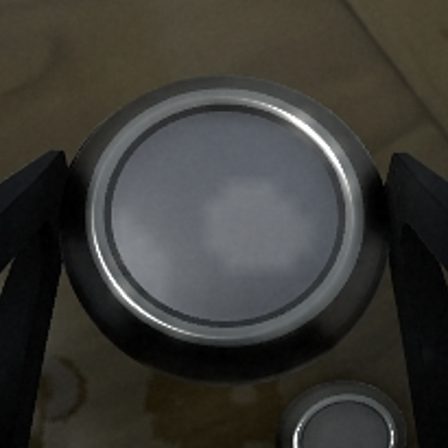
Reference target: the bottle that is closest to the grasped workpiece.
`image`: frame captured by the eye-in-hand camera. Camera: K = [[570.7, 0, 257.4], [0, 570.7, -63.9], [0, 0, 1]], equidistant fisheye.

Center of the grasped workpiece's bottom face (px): (224, 227)
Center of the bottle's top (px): (202, 210)
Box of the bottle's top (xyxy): [56, 83, 349, 355]
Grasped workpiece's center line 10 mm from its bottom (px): (224, 213)
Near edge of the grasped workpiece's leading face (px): (226, 386)
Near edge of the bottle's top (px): (201, 356)
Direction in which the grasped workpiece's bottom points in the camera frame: [-0.05, 0.69, 0.72]
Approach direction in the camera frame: [-0.07, 0.69, 0.72]
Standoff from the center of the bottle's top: 1.0 mm
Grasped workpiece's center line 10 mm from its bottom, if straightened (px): (225, 213)
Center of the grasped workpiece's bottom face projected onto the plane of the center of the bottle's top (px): (224, 228)
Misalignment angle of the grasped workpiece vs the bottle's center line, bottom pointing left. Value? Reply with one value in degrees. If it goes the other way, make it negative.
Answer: -1
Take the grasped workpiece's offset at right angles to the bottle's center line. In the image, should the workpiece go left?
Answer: Yes
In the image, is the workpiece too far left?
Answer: No
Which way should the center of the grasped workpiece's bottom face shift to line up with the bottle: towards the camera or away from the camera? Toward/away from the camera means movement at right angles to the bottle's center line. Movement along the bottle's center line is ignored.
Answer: Away
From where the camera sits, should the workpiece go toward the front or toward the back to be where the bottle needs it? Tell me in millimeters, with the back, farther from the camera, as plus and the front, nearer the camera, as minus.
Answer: +3.7 mm
